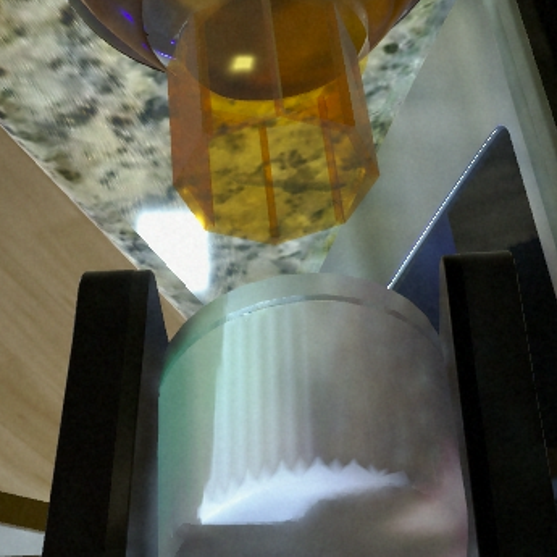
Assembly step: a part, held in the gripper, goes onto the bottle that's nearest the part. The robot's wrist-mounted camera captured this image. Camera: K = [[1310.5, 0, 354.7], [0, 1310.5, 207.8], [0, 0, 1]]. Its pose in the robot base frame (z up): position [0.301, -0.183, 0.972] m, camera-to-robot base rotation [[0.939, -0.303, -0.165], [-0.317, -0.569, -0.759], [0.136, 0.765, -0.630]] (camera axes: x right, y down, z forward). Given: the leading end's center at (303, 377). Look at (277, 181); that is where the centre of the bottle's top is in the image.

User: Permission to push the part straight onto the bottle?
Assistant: Not yet. Swing the part's rear end 10° away from the viewer, pivoting on its leading end. Shift the part 5.8 mm away from the viewer. Then push it straight on.
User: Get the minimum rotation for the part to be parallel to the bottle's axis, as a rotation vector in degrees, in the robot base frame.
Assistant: [10, -2, 0]
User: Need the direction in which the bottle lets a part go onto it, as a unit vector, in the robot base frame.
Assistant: [0.00, 0.00, -1.00]
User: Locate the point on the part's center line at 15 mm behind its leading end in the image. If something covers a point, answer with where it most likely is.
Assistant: (315, 492)
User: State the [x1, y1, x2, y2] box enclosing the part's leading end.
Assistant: [158, 272, 443, 469]
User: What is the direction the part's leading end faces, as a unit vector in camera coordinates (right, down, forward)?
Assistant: [-0.11, -0.64, 0.76]
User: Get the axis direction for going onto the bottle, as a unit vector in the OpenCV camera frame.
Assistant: [-0.14, -0.76, 0.63]
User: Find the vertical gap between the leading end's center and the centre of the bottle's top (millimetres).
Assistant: 32.7
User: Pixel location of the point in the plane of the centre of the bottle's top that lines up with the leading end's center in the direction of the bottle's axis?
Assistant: (273, 150)
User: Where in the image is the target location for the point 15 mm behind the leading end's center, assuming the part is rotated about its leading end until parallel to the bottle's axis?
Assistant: (319, 506)
